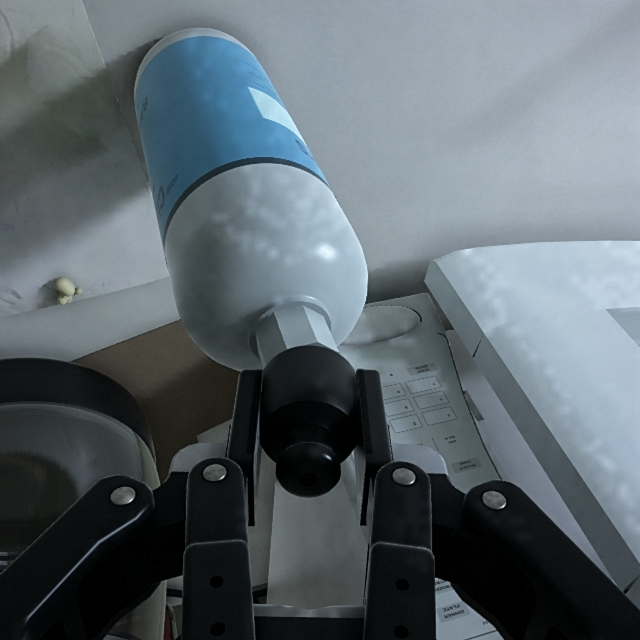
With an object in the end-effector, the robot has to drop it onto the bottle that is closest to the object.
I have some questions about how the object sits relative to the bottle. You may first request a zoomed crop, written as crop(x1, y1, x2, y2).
crop(160, 320, 430, 590)
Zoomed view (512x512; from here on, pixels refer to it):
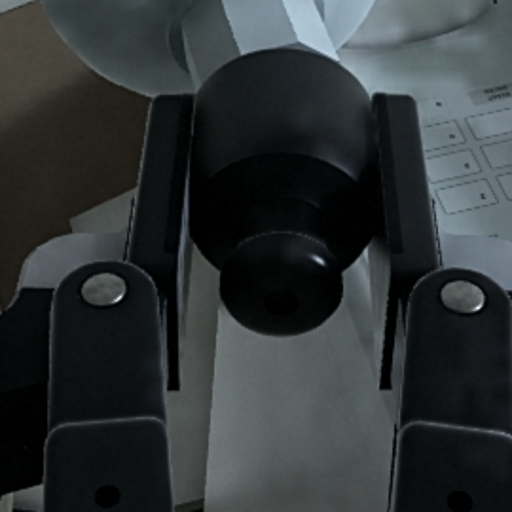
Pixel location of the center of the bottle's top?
(274,97)
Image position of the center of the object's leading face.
(282,120)
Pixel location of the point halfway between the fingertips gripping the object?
(282,140)
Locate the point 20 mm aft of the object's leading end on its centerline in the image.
(281,211)
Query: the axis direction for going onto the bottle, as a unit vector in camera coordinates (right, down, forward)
[-0.28, -0.65, 0.71]
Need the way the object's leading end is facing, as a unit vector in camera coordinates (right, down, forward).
[-0.01, -0.54, 0.84]
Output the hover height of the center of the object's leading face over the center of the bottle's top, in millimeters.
4.8
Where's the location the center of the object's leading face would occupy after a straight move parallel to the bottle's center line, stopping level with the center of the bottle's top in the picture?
(273,97)
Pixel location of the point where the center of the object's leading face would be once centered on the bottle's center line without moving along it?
(282,120)
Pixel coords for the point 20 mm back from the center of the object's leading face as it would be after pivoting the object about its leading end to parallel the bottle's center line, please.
(321,224)
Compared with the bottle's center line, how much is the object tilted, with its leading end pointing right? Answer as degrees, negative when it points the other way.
12.7
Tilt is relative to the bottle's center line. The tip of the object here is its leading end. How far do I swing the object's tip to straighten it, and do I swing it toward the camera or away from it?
13.6°, toward the camera
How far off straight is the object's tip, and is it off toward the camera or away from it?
13.6°, away from the camera
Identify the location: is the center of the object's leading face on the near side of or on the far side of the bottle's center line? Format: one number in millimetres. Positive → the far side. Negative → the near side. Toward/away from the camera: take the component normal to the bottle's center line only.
0.0
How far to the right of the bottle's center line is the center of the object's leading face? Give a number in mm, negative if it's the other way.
0.0
